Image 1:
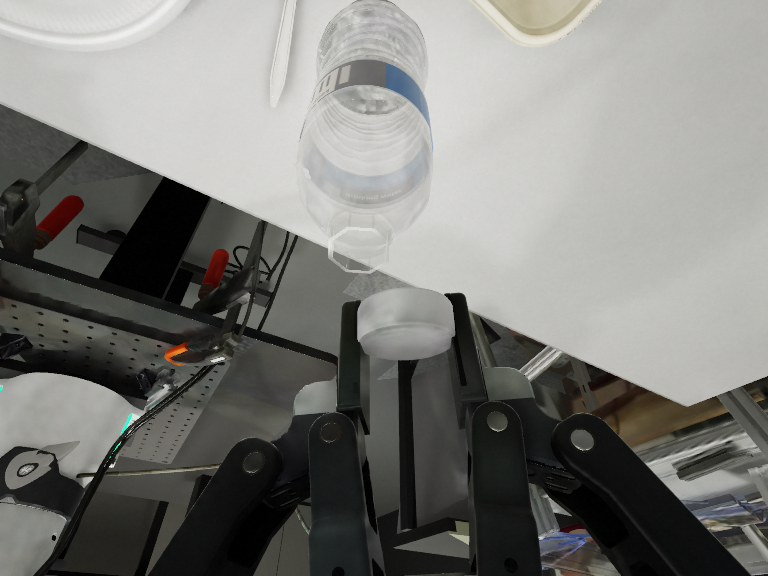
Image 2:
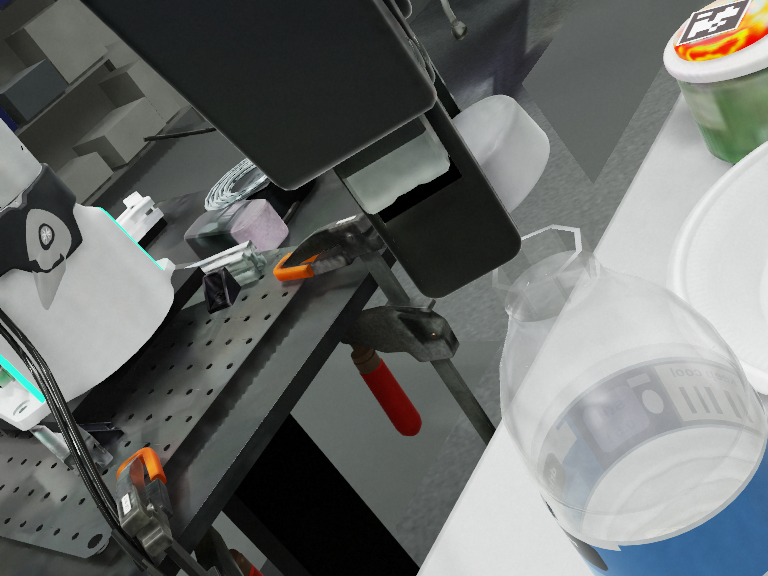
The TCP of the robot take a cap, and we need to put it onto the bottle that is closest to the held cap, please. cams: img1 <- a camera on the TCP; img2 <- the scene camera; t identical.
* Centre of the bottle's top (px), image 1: [360, 251]
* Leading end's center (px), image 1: [404, 308]
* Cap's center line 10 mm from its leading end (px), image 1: [406, 338]
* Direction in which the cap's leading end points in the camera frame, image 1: [-0.03, -0.87, 0.49]
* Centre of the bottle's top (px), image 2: [535, 258]
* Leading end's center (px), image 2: [493, 187]
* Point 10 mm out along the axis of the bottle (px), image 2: [516, 225]
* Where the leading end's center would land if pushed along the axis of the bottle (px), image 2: [554, 289]
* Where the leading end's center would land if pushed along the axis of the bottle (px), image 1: [402, 246]
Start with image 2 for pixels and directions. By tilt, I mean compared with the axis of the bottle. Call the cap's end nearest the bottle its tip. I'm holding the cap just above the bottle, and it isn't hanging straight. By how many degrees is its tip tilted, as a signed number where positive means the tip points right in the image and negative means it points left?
13°
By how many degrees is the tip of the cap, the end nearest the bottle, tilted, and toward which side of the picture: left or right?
13° to the right
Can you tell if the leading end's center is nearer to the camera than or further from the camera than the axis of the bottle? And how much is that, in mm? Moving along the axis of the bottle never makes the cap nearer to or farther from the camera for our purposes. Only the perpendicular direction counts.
15.7 mm nearer
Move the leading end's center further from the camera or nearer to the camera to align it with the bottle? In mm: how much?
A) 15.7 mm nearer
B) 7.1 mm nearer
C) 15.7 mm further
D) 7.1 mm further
C
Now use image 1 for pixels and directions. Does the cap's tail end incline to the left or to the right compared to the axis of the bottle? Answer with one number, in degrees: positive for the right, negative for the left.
2
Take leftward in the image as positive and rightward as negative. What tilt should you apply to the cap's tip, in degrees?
-2°
